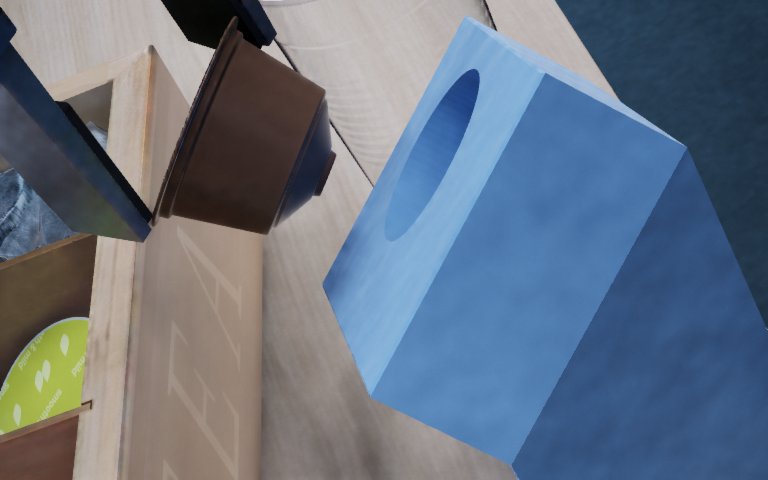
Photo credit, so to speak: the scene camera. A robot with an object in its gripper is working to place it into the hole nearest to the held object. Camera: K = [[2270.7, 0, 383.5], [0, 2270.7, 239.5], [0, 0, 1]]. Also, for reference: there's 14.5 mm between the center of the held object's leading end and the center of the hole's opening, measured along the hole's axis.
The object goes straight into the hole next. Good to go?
No. Tilt the object's back end 5 degrees toward the top of the picture and 10 degrees toward the viewer, pivoting on its leading end. Shift the object 15.3 mm toward the top of the picture and 26.7 mm toward the viewer. Then guide it straight in.
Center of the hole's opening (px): (431, 155)
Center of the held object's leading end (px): (328, 175)
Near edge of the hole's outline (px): (450, 163)
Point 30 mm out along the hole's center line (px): (316, 96)
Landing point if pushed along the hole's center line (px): (381, 202)
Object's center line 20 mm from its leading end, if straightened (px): (255, 138)
